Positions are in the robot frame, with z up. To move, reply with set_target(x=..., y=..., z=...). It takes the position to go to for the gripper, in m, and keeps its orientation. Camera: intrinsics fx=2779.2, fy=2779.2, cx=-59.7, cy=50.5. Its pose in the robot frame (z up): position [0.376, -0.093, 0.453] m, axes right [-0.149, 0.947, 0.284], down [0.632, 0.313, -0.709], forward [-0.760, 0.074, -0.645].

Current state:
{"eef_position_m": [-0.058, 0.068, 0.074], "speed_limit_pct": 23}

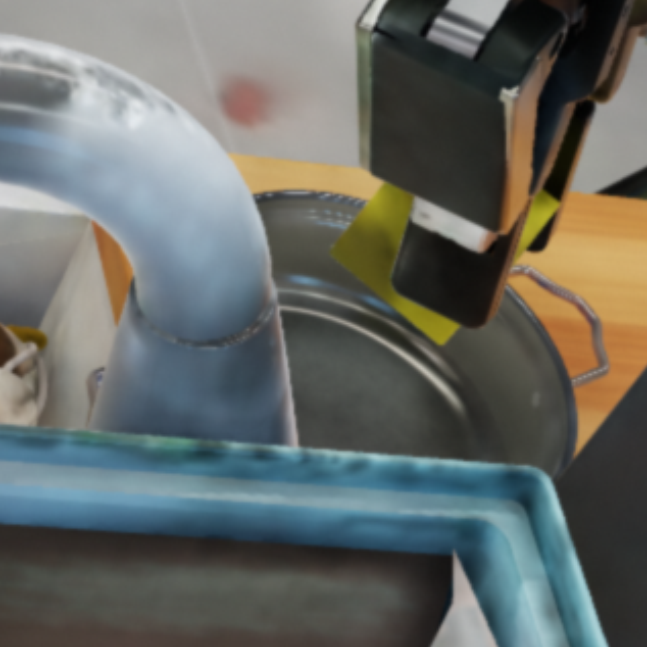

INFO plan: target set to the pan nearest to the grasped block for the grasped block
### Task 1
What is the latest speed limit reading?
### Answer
23%
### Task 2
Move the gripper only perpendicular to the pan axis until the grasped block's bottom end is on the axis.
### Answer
set_target(x=-0.065, y=0.073, z=0.074)
